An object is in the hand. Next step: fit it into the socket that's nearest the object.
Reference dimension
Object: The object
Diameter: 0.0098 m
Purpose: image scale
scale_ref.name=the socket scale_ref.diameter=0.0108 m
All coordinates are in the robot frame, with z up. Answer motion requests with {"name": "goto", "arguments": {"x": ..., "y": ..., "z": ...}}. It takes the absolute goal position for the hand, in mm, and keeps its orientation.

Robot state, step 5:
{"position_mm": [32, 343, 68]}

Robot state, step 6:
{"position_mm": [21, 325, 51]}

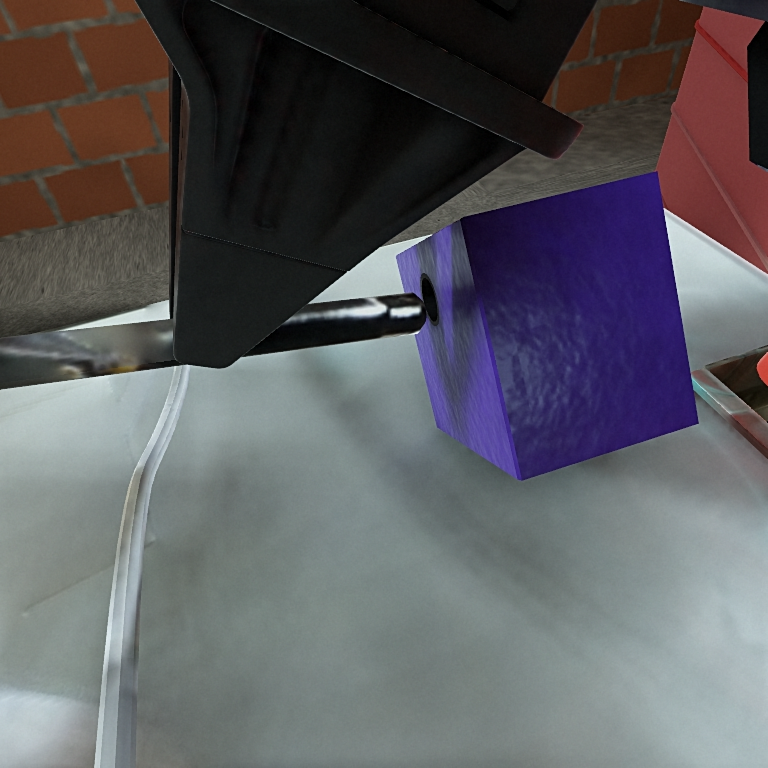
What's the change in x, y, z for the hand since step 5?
[-11, -18, -17]
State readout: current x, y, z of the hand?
[21, 325, 51]
